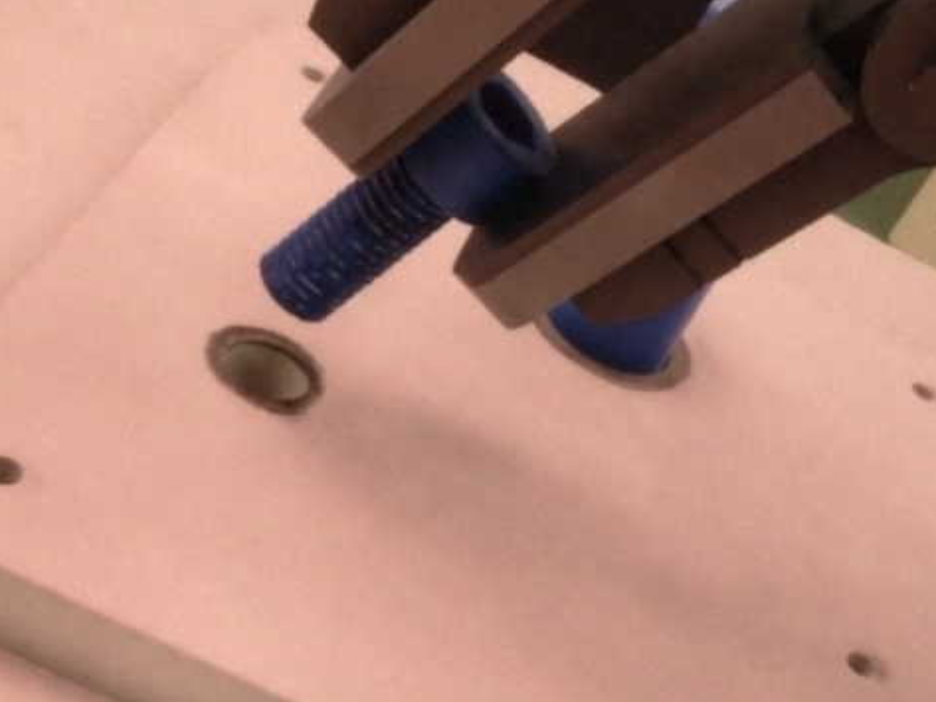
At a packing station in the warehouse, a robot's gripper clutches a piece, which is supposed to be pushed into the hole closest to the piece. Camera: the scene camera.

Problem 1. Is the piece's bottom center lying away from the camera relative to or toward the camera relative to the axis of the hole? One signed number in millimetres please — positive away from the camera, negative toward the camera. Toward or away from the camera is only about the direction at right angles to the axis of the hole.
-3
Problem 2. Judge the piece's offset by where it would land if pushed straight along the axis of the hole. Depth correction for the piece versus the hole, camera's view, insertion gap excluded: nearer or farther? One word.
farther
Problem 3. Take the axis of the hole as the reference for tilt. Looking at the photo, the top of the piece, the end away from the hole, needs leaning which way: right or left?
left
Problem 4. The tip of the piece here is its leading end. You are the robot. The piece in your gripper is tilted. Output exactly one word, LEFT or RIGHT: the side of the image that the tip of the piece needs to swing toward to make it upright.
RIGHT
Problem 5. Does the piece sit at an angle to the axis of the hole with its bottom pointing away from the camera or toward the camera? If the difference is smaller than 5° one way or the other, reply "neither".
neither
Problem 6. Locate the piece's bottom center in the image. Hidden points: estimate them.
(291, 289)
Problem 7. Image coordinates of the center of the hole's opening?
(267, 368)
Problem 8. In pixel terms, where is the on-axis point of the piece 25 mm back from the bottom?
(483, 134)
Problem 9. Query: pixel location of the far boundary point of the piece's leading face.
(302, 266)
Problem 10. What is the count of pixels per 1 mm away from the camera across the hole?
6.0
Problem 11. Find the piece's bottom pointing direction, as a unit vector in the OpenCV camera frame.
[-0.74, 0.48, 0.48]
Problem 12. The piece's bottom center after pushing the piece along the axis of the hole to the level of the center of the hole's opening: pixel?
(252, 379)
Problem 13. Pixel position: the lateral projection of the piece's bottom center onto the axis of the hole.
(307, 278)
